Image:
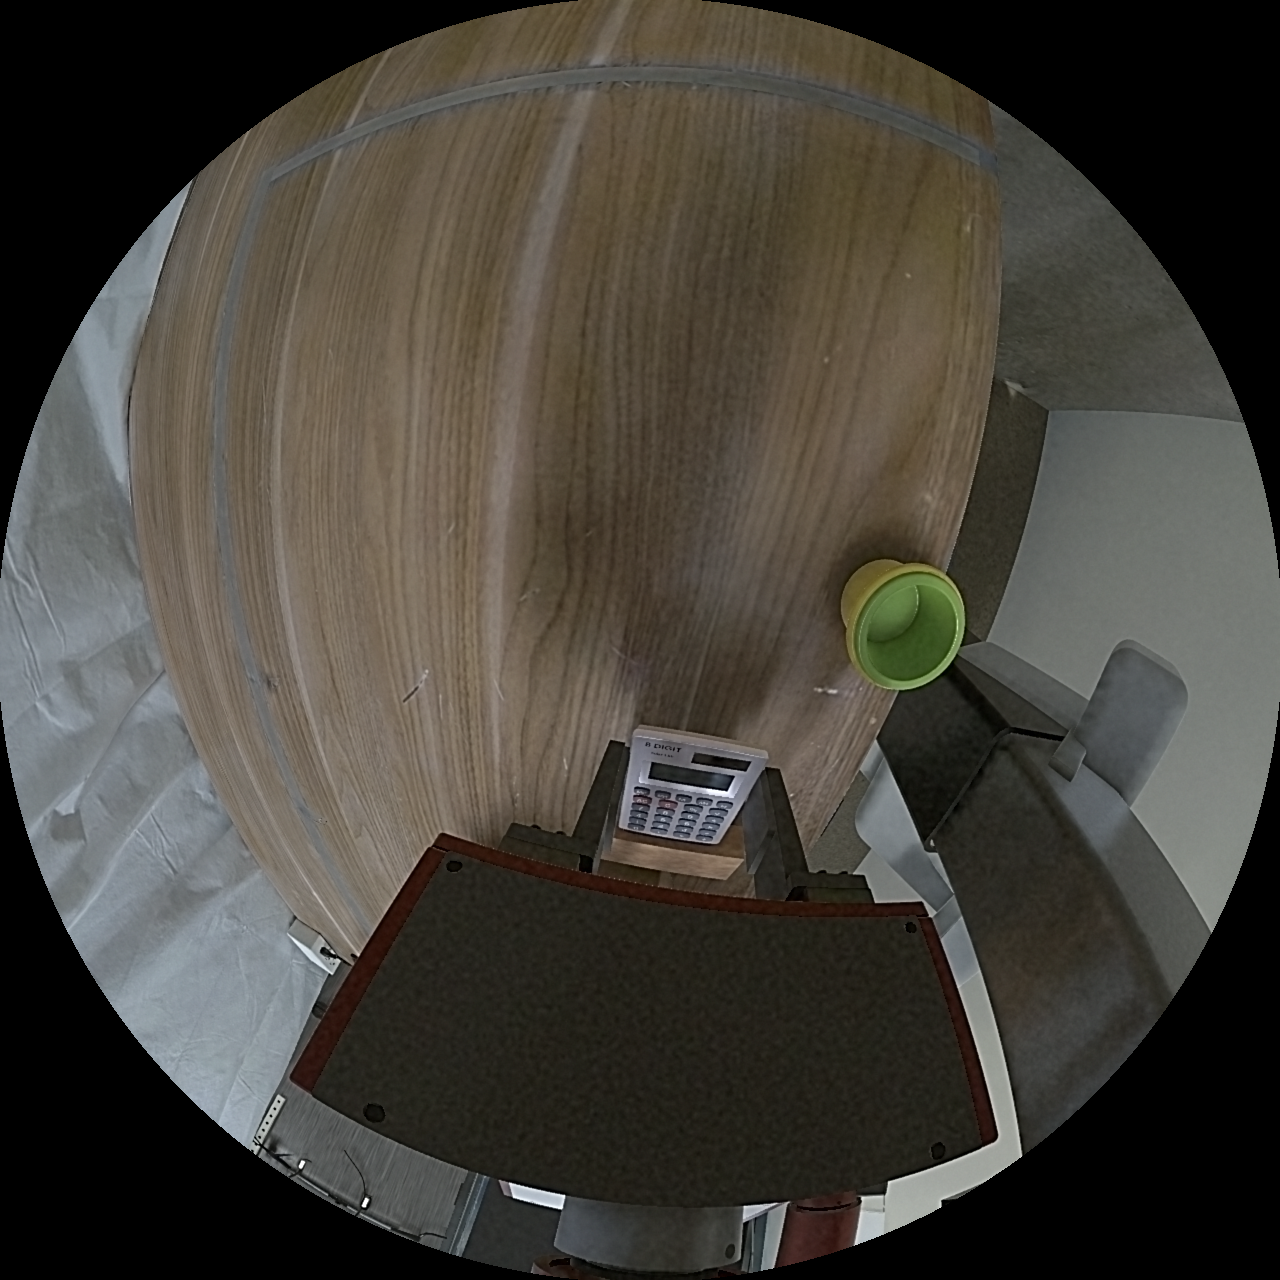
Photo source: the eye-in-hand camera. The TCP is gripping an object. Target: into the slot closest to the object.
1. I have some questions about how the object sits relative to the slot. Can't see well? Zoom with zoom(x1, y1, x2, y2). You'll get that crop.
zoom(560, 690, 740, 870)
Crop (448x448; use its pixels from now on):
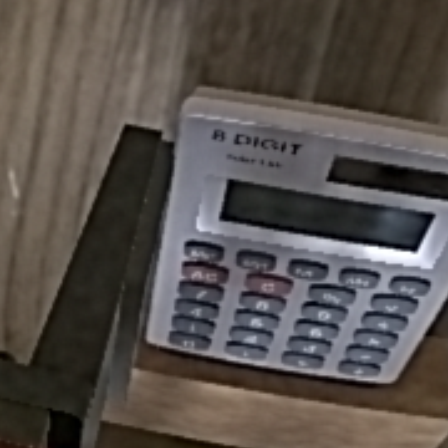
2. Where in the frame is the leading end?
[270, 355]
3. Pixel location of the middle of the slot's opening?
[272, 352]
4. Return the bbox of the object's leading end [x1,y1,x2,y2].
[153, 332, 387, 383]
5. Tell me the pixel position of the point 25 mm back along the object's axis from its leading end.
[290, 305]
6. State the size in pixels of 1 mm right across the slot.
4.4
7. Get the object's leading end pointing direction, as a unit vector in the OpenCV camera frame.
[-0.10, 0.75, 0.65]
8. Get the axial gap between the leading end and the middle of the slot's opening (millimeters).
8.2
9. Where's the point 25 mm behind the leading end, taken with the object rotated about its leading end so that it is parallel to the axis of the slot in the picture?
[286, 311]
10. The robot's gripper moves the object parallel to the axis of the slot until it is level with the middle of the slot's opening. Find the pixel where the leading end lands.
[265, 368]
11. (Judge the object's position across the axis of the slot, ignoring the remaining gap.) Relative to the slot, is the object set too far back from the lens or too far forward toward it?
Too far forward toward the lens, 4.2 mm.
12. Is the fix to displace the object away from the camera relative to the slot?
Yes
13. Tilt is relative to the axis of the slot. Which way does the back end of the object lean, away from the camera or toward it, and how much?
Away from the camera, 4 degrees.
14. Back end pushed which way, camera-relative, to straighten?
Toward the camera.
